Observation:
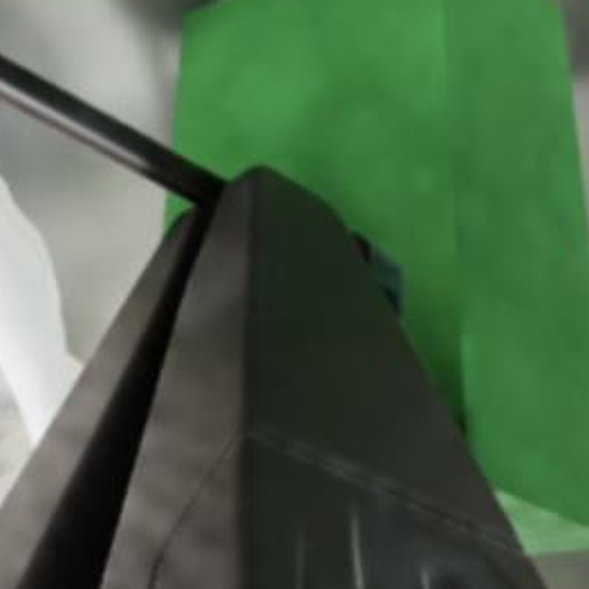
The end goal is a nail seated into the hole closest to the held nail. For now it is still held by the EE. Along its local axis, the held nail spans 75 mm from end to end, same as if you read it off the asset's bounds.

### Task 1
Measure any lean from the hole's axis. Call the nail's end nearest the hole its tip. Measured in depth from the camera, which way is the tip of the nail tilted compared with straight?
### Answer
Toward the camera

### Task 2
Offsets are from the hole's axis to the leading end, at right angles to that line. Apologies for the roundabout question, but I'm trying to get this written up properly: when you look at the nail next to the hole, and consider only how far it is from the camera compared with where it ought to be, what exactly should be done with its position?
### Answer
Move it farther from the camera

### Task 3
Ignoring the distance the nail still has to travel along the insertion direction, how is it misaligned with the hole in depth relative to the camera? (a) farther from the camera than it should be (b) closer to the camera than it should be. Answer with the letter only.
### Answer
b
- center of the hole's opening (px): (354, 303)
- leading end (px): (350, 267)
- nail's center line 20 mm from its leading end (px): (198, 184)
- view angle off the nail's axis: 48°
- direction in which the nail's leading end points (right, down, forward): [0.72, 0.46, 0.52]
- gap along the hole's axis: 7 mm
